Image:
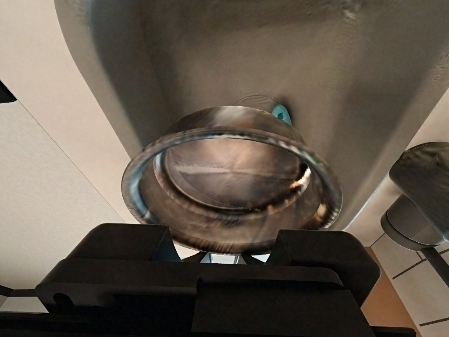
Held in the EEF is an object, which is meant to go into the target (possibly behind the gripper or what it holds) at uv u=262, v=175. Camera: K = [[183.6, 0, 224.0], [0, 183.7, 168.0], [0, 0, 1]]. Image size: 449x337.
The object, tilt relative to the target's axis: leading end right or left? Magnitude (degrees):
right, 5°
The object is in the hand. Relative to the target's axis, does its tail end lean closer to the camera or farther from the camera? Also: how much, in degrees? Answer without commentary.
farther, 1°
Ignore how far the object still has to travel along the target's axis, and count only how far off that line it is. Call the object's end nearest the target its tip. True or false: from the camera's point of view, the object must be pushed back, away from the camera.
True
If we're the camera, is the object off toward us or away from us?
toward us
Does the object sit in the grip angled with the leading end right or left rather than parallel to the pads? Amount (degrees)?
right, 3°
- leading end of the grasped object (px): (230, 171)
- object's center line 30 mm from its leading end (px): (226, 215)
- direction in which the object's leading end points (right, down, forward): [0.09, -0.70, 0.71]
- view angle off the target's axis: 46°
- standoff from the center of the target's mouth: 16 mm
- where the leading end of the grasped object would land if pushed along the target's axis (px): (230, 154)
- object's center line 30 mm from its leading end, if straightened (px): (231, 215)
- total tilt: 5°
